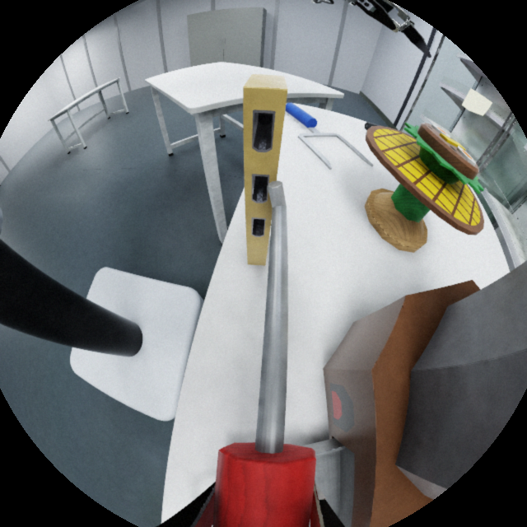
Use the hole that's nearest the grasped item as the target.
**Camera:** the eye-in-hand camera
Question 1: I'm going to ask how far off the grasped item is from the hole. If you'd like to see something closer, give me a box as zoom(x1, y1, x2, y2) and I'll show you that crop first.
zoom(200, 140, 380, 320)
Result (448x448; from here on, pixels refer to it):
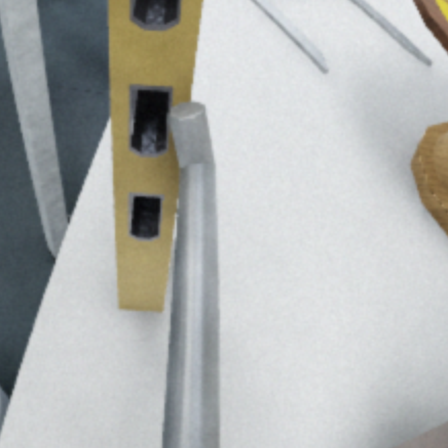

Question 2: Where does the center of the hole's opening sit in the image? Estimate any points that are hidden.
[149, 123]

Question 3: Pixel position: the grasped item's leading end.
[194, 137]

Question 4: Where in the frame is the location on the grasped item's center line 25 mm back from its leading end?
[192, 214]

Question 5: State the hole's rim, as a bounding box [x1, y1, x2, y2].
[130, 89, 170, 153]

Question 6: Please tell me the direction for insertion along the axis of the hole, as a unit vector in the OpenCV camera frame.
[0.05, -0.89, 0.46]

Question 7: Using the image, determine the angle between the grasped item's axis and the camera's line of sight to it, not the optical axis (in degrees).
31

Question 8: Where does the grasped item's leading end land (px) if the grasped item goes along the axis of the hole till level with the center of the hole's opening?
[194, 122]

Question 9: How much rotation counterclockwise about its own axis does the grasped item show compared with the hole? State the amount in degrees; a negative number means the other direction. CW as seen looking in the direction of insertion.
15

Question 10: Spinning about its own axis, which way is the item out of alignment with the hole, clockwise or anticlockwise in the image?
It's out anticlockwise.

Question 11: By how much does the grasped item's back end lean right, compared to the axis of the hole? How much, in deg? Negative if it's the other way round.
-1

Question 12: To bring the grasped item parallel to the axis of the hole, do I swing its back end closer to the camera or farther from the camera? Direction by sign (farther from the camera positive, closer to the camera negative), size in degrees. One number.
12

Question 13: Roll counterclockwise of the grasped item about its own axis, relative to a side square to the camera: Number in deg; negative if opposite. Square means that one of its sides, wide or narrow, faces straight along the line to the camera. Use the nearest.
10

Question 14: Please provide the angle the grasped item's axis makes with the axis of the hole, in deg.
12
